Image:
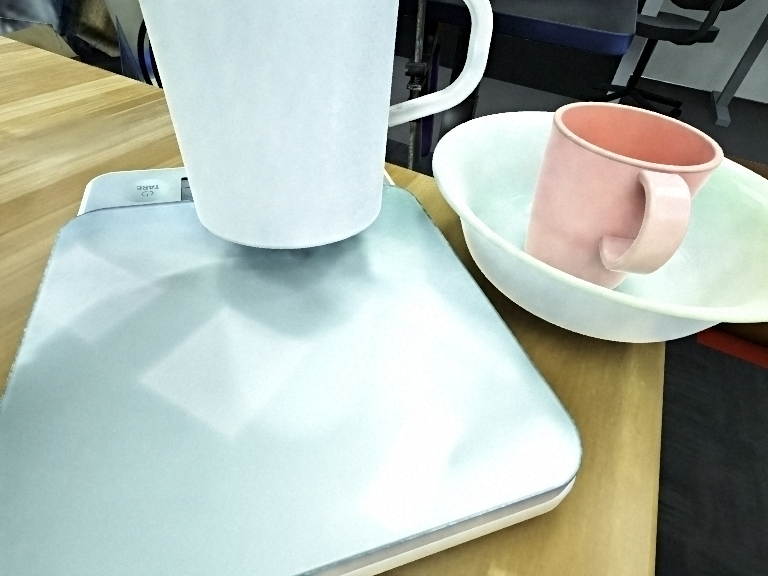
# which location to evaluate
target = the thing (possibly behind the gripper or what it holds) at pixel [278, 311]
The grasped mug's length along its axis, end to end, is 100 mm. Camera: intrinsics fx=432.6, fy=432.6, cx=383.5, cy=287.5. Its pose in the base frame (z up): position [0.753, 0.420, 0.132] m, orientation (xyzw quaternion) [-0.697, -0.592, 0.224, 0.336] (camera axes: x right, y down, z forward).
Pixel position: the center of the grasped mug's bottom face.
(292, 207)

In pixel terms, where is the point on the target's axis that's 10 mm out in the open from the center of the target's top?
(276, 289)

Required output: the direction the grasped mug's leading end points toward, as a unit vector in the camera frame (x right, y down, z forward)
[-0.04, 0.82, 0.57]

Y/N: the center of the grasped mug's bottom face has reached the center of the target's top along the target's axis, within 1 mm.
No

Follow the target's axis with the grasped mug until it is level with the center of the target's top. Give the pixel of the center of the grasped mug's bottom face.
(294, 241)

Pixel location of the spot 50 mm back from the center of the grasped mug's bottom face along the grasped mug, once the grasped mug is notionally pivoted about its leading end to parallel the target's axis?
(283, 61)

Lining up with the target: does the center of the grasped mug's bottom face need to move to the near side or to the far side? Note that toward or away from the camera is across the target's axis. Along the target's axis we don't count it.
Near side

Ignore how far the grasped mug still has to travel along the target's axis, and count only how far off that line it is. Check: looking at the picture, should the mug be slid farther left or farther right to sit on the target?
Farther left

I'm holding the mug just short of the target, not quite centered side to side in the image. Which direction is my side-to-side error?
Rightward.

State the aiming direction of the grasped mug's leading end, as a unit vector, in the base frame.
[0.14, 0.02, -0.99]

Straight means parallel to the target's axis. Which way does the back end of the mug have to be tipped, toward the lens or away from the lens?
Toward the lens

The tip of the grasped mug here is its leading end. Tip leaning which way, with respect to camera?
Toward the camera.

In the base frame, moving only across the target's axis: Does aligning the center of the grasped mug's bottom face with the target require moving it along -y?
Yes

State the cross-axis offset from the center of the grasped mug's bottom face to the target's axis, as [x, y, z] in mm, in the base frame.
[38.0, -7.3, 0.0]

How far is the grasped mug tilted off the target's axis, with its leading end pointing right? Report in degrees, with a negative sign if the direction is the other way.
0.8

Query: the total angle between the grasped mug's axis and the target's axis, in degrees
7.9 deg
